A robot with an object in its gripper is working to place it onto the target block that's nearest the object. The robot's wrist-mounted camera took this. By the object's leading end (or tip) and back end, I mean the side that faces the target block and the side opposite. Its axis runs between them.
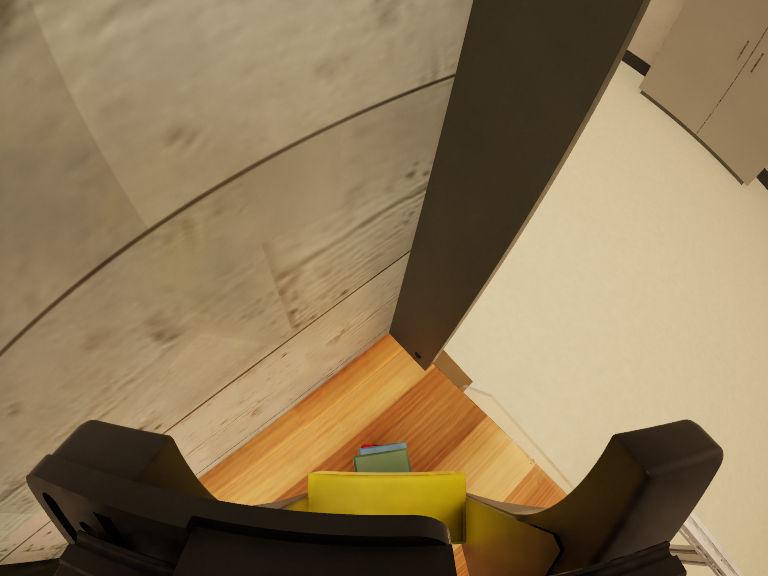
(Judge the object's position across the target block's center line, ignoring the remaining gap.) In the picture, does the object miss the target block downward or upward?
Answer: It misses downward in the picture.

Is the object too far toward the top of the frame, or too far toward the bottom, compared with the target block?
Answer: Too far toward the bottom

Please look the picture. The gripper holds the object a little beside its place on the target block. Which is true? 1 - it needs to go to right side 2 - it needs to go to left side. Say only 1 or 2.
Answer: 1

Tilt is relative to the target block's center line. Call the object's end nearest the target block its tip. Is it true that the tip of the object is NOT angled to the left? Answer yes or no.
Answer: yes

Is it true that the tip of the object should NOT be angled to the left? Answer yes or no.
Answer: no

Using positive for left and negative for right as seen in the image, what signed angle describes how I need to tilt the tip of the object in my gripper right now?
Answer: 4°

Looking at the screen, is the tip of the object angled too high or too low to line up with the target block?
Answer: Too high

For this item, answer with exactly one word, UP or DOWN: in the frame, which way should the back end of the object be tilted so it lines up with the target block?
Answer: UP

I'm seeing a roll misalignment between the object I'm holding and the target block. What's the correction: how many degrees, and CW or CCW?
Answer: 10° CCW

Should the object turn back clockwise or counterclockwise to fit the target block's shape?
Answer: counterclockwise

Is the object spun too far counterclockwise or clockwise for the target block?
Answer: Clockwise
